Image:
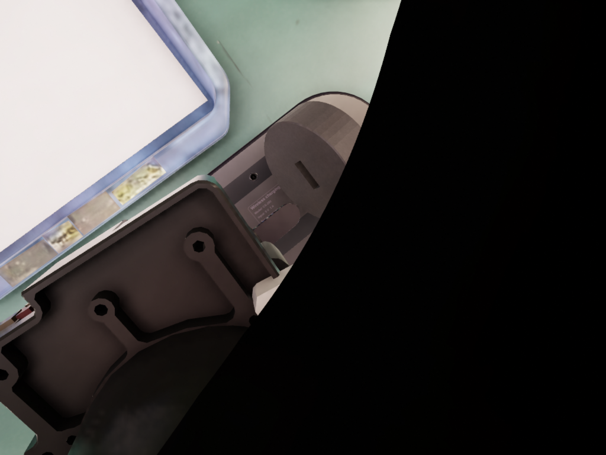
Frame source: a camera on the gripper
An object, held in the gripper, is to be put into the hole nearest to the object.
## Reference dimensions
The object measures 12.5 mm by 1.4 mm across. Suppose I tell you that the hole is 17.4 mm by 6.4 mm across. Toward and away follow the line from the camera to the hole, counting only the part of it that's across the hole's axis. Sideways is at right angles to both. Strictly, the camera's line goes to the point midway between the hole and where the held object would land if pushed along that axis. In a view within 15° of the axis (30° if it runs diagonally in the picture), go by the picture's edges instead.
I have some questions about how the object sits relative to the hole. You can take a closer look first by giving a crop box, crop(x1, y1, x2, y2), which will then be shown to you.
crop(240, 140, 370, 270)
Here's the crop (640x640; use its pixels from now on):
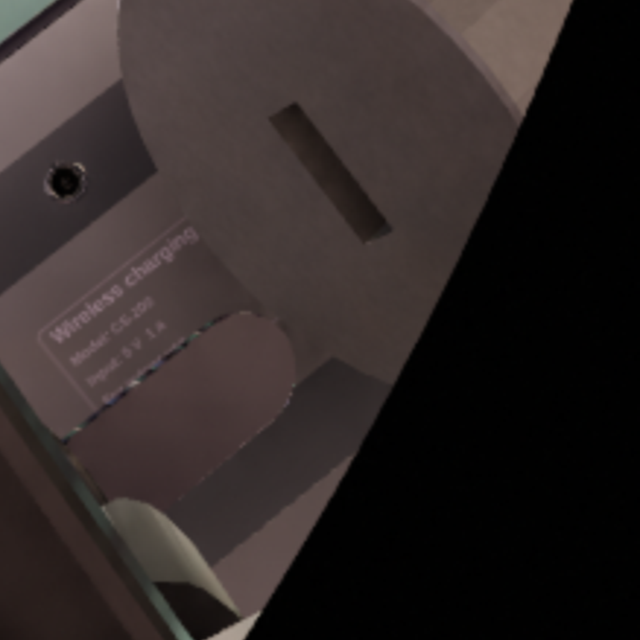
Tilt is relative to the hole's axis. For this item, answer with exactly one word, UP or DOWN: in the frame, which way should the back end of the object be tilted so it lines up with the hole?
DOWN
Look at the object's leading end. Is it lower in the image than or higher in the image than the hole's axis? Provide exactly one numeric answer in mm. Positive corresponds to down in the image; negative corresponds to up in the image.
9.3
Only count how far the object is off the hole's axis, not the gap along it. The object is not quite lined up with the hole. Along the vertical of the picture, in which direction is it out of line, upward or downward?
Downward
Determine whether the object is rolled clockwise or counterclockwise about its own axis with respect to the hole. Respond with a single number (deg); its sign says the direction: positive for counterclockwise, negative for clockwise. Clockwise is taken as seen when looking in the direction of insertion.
-8
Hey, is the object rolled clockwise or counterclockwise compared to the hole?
clockwise
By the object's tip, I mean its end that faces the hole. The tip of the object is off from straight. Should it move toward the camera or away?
away
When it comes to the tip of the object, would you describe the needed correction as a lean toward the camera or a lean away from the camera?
Away
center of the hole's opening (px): [330, 174]
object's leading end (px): [283, 337]
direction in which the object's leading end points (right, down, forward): [0.70, -0.60, 0.39]
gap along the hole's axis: 16.3 mm
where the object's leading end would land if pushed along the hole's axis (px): [377, 247]
